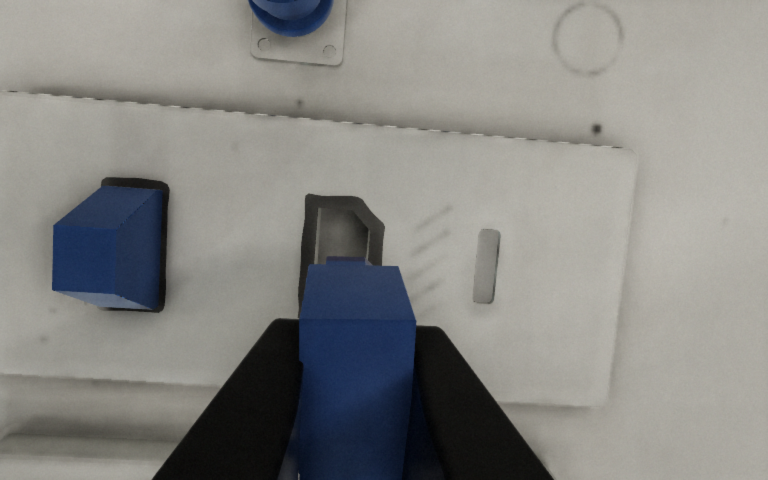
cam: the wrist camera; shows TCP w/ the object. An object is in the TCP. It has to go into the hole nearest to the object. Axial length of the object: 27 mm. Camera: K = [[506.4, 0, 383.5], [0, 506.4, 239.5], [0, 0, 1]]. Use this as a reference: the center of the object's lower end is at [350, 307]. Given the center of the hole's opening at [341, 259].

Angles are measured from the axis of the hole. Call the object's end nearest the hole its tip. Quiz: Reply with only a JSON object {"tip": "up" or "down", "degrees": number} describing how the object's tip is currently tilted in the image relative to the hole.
{"tip": "up", "degrees": 11}
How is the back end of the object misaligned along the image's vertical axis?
Tilted down
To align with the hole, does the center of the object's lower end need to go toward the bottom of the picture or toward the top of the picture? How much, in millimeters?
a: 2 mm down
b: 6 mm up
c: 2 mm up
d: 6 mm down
b
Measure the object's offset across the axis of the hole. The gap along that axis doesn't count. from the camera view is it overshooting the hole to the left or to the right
to the right
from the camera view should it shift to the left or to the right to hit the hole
to the left
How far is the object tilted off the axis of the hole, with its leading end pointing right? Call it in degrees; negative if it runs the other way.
-1
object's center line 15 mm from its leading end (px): [352, 354]
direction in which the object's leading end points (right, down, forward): [-0.08, -0.28, 0.96]
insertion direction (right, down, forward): [-0.06, -0.09, 0.99]
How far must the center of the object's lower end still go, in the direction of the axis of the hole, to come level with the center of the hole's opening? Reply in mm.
Unclear from nearly end-on: about 12 to 23 mm. A side view would settle it.
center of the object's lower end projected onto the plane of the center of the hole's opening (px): [351, 289]
